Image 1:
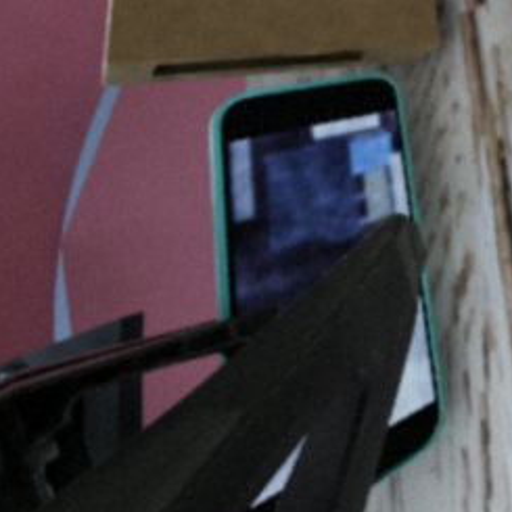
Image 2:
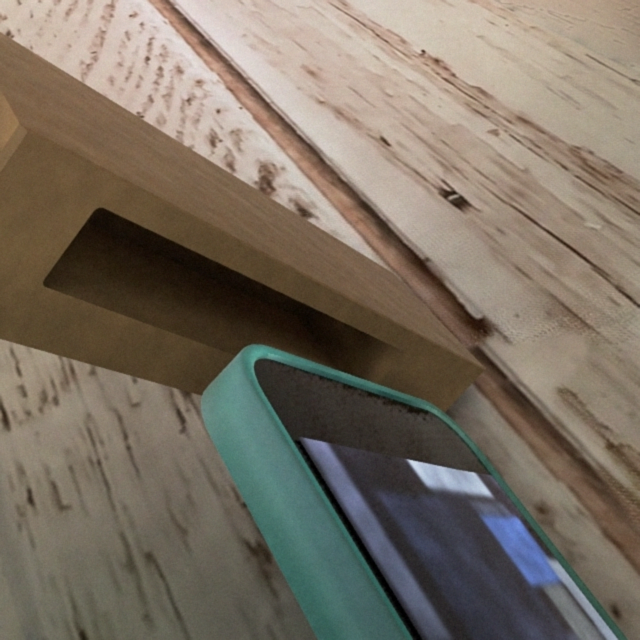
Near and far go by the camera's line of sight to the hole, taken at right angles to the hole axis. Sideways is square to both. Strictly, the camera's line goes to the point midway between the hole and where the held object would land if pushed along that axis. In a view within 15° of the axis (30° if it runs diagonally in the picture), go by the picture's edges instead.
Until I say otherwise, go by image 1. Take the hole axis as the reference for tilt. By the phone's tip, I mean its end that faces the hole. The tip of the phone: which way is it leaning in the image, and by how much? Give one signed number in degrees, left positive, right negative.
2°

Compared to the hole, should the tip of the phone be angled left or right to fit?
Right.

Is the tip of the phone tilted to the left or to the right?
The tip is tilted to the left.

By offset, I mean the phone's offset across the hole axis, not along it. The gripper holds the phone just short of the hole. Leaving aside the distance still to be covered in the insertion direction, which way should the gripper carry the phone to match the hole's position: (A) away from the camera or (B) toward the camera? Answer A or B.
B

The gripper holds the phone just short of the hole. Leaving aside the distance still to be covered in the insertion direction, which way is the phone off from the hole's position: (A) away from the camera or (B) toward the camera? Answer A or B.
A

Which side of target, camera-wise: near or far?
Far.

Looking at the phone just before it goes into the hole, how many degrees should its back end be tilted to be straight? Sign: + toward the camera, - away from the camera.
+5°

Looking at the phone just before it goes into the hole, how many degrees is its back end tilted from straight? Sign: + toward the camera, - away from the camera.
-5°

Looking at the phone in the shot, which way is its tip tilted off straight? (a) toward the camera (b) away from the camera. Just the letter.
a

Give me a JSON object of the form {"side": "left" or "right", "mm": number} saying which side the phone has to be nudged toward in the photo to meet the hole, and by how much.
{"side": "left", "mm": 15.4}

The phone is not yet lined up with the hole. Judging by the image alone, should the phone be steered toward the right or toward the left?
Toward the left

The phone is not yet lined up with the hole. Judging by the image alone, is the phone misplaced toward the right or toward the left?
Toward the right
